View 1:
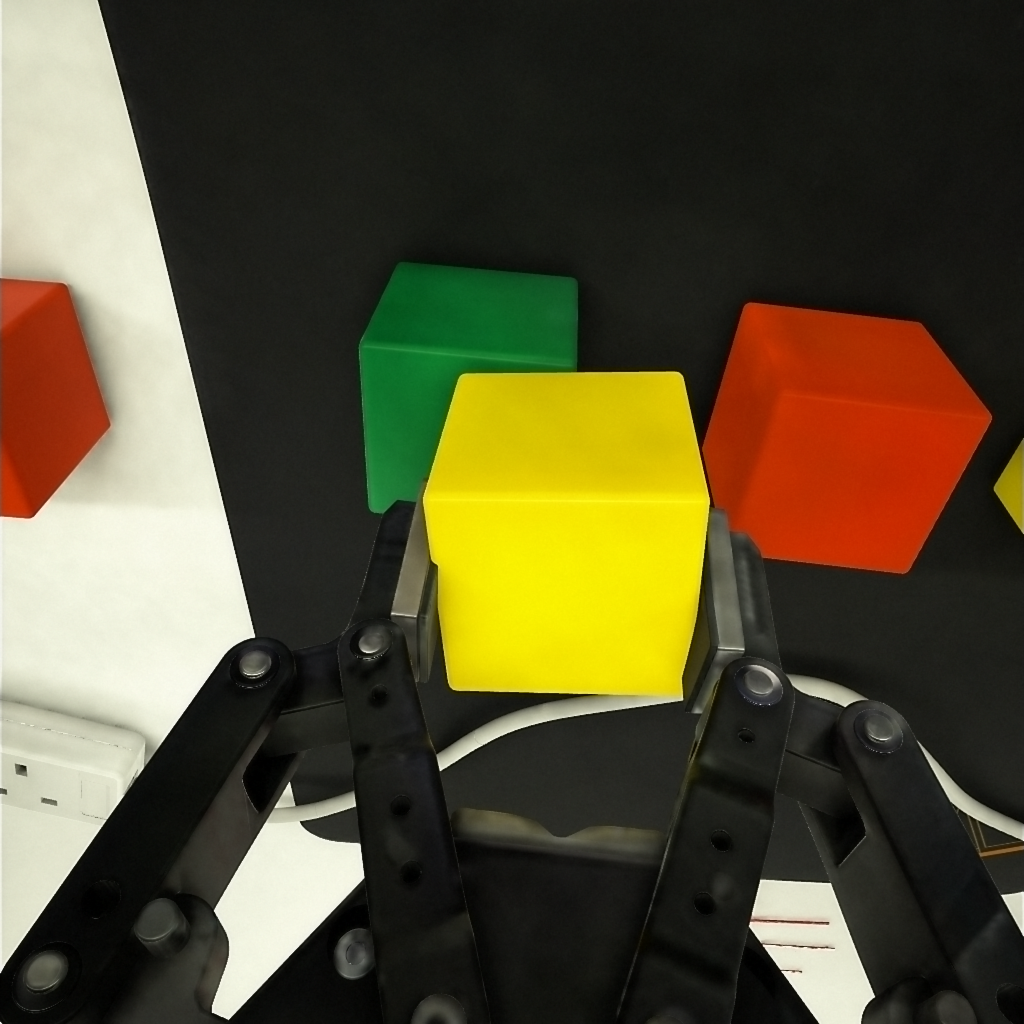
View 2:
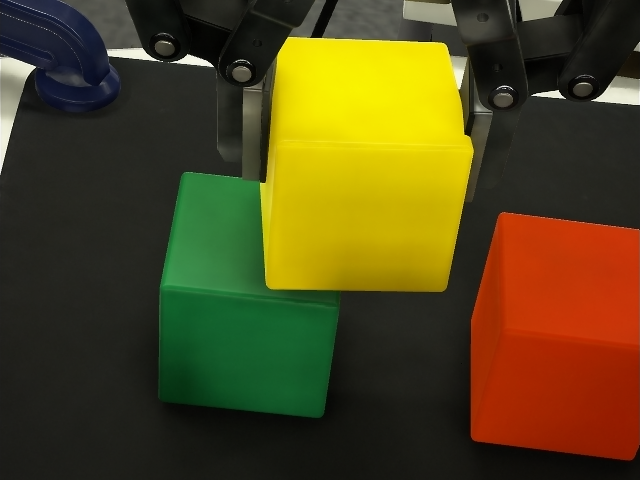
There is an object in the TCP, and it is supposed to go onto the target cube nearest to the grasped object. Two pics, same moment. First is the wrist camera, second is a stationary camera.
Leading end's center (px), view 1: [570, 465]
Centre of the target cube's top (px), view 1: [464, 445]
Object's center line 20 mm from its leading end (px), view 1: [568, 514]
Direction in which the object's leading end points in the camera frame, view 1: [0.08, -0.58, 0.81]
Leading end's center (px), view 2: [349, 233]
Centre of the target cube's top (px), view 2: [257, 235]
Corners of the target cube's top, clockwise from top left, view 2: [181, 168], [347, 186], [339, 307], [158, 288]
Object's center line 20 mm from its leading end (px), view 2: [356, 178]
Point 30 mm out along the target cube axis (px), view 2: [264, 155]
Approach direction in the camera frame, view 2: [-0.09, 0.71, 0.69]
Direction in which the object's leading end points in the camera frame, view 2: [-0.08, 0.75, 0.66]
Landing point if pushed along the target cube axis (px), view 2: [347, 244]
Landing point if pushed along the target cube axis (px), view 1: [570, 454]

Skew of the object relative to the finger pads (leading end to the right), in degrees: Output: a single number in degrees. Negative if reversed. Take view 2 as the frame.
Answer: -0.3

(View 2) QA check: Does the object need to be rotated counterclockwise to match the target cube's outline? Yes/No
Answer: No

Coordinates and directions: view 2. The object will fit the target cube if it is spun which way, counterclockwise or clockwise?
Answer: clockwise

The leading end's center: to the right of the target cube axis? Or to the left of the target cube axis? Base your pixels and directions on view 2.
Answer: Right

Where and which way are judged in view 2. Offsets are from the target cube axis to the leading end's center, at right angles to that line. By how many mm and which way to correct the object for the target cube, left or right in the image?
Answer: 25.9 mm left

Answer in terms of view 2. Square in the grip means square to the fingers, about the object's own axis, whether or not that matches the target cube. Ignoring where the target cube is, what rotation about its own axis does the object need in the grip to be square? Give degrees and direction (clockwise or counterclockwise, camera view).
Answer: 6.6° clockwise

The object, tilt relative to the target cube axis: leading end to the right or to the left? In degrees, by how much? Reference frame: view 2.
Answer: Right, 0.9 deg

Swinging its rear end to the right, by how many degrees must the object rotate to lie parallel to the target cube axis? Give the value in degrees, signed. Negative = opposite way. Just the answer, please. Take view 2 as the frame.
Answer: 0.9

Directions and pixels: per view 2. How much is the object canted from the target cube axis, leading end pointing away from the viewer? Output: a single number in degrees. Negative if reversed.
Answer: -3.0

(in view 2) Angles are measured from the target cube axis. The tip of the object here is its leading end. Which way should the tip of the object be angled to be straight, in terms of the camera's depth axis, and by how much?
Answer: Away from the camera, 3.0°
